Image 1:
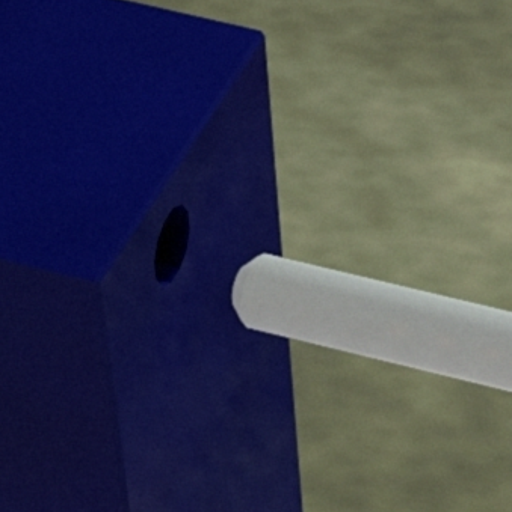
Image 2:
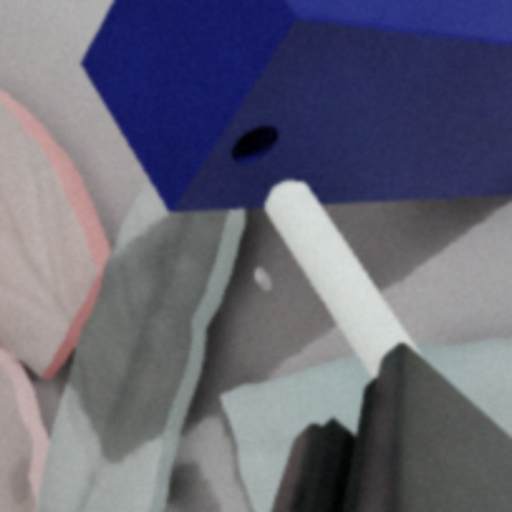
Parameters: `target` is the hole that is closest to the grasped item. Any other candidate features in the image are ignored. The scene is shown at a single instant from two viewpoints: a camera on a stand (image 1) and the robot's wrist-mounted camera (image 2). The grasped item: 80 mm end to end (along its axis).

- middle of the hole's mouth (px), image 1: [172, 245]
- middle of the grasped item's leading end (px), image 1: [240, 286]
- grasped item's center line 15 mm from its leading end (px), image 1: [391, 323]
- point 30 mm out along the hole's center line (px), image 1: [473, 319]
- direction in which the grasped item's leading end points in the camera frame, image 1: [-0.94, -0.24, 0.26]
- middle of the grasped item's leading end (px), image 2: [281, 190]
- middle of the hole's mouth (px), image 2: [254, 144]
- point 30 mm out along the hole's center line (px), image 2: [361, 303]
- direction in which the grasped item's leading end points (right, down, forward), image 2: [-0.51, -0.72, 0.47]
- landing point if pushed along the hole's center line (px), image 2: [256, 153]
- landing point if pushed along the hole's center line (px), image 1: [165, 268]
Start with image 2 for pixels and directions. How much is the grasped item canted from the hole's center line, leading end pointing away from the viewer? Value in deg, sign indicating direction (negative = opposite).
0
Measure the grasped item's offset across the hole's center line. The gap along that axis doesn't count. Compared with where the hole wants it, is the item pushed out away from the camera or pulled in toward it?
Pushed out
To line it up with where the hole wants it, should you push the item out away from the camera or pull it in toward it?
Pull in
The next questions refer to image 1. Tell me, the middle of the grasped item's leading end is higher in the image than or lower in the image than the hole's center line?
lower
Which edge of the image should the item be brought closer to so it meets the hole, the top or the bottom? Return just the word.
top
